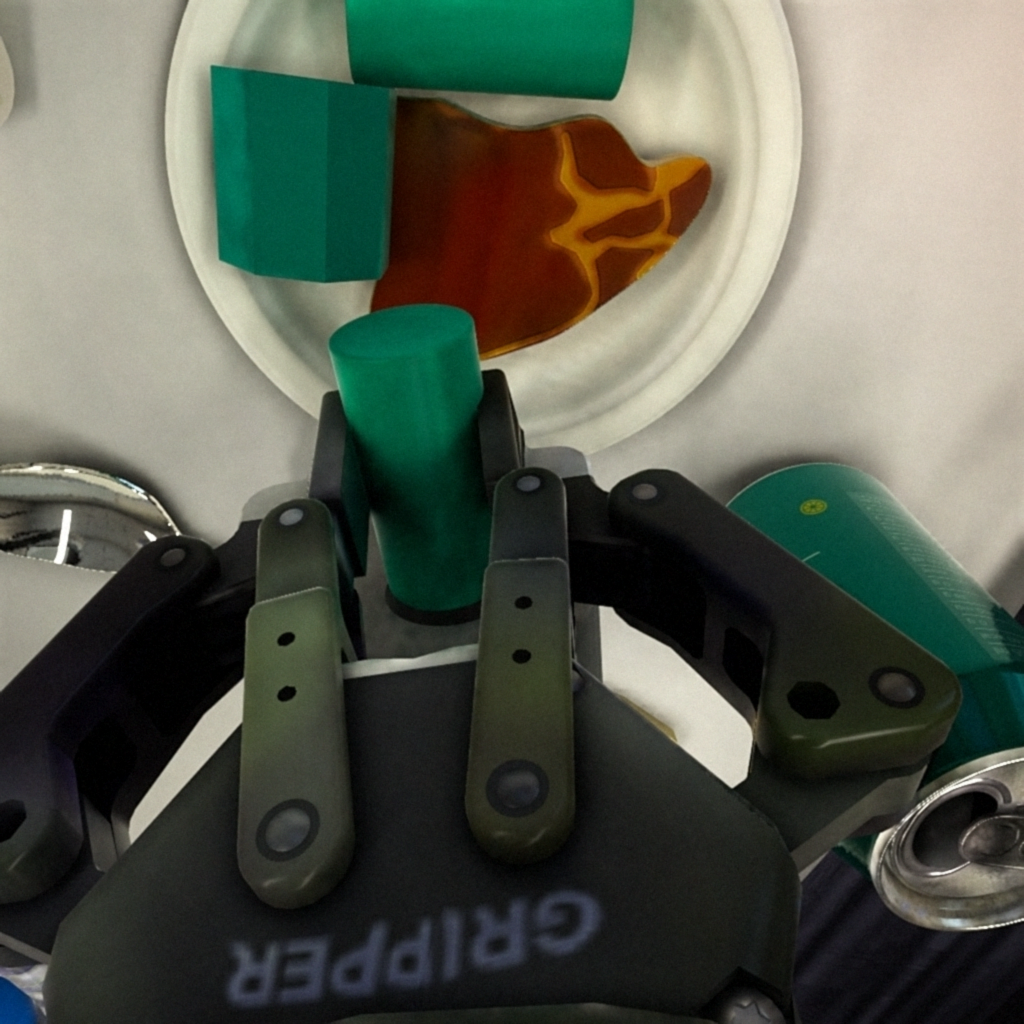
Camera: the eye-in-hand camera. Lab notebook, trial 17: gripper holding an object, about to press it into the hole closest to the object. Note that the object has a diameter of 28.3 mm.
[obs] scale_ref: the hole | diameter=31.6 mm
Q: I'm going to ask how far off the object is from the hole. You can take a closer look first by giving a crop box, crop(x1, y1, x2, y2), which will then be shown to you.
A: crop(210, 240, 750, 780)
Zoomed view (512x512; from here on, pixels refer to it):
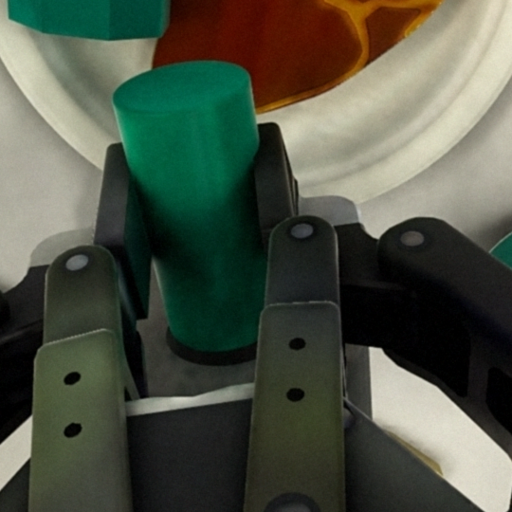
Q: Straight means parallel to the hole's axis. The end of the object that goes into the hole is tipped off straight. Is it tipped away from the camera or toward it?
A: away
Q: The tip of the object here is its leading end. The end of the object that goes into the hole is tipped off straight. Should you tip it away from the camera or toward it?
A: toward
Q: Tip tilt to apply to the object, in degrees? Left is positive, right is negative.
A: +1.9°
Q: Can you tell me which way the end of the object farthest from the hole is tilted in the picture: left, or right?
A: Left
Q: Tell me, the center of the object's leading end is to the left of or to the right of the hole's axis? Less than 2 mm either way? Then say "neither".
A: neither
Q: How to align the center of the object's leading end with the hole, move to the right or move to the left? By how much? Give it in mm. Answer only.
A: Right, 0.3 mm
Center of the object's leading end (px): (226, 314)
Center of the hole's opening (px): (229, 326)
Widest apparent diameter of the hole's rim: 128 px
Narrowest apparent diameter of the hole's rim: 71 px
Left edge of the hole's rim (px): (165, 337)
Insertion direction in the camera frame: [0.09, 0.87, 0.49]
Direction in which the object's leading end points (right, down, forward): [0.11, 0.82, 0.55]
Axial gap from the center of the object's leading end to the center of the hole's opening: 3.5 mm
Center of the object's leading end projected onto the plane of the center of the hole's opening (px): (228, 326)
